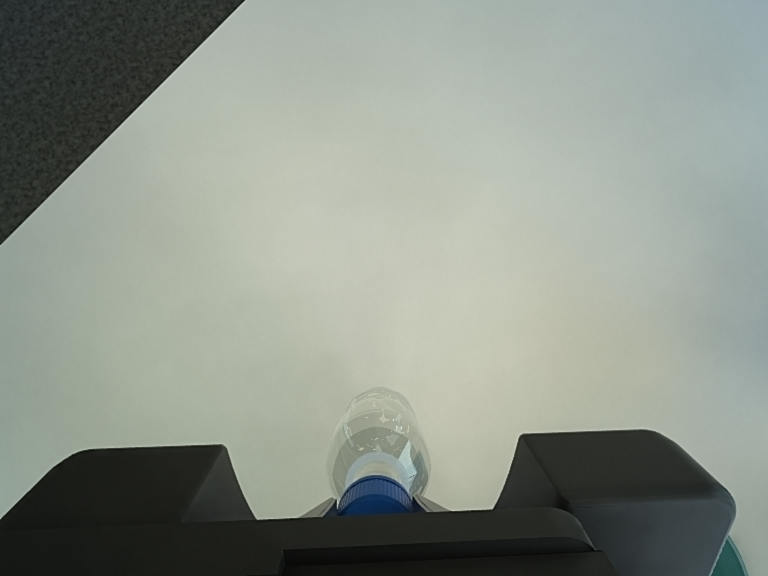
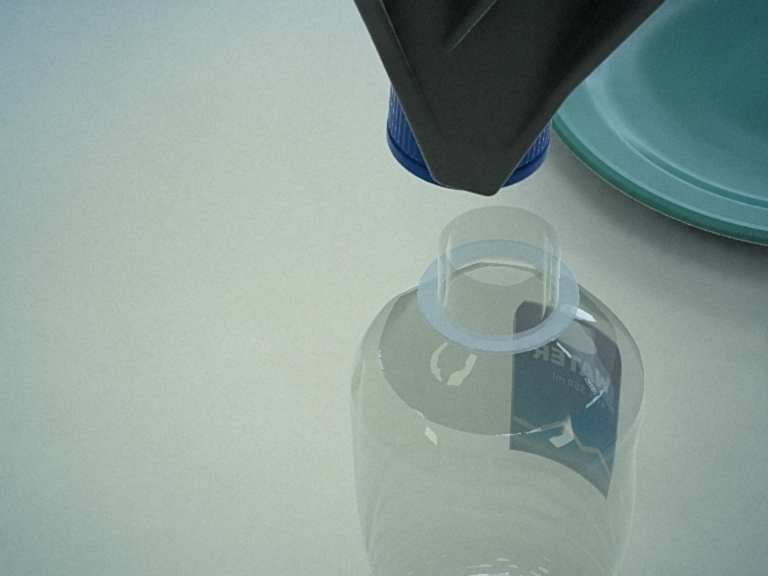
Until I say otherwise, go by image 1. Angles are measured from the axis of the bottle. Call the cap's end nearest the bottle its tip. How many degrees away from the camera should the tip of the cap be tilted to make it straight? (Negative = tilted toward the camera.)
4°
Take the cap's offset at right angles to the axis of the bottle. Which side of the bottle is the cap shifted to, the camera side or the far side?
The camera side, 6 mm.
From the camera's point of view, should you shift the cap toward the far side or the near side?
The far side
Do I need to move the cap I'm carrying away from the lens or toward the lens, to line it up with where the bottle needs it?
I need to move it away from the lens.
